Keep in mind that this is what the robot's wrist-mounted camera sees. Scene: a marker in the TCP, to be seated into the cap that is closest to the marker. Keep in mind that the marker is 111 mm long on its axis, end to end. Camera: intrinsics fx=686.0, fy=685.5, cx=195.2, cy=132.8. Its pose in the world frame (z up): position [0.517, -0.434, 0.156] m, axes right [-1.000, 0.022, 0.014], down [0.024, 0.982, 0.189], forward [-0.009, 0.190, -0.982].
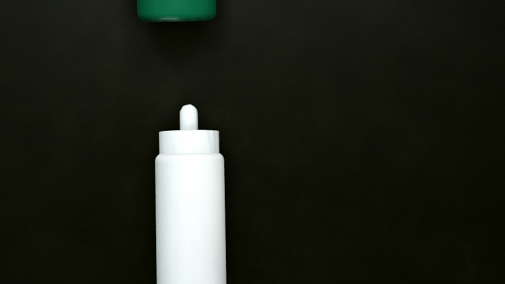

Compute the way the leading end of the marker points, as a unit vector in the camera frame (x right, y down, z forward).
[-0.02, -1.00, 0.05]
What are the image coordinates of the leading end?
(188, 104)
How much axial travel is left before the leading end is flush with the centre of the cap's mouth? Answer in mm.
21 mm
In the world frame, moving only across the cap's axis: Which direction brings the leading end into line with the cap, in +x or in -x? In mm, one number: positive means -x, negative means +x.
-2
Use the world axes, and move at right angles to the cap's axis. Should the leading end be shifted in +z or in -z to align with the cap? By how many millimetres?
Hard to tell from this view: somewhere between 18 mm -z and 9 mm +z. I'd look again from closer, or from another side.
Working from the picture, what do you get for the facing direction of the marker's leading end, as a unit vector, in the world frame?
[-0.01, -0.97, -0.23]
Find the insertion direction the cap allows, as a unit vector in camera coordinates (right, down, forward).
[-0.02, -0.98, -0.20]
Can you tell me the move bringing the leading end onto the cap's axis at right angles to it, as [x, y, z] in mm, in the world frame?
[2.3, 0.0, 0.4]
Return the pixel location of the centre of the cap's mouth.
(177, 19)
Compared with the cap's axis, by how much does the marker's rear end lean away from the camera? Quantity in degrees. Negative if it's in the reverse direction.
-14
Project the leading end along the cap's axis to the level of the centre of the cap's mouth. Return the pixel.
(186, 19)
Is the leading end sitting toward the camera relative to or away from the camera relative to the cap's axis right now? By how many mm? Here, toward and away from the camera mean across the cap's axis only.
Can't tell exactly from this view: somewhere between 22 mm toward and 6 mm away. I'd look again from closer, or from another side.
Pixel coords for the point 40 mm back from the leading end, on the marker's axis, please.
(191, 266)
